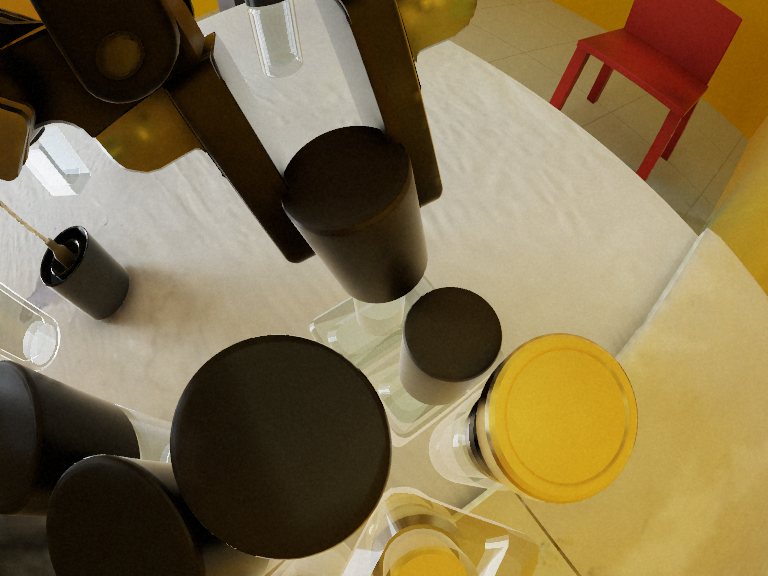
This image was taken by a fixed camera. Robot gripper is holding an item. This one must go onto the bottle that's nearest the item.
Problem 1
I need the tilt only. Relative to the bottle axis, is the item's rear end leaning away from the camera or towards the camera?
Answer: Towards

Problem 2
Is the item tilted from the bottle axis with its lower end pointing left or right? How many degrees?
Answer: 10 degrees right
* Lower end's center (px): (379, 258)
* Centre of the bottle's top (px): (379, 295)
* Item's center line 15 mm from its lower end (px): (362, 218)
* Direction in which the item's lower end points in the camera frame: [0.18, 0.37, 0.91]
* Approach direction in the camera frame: [0.00, 0.45, 0.89]
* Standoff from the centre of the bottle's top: 17 mm
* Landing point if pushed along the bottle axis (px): (380, 295)
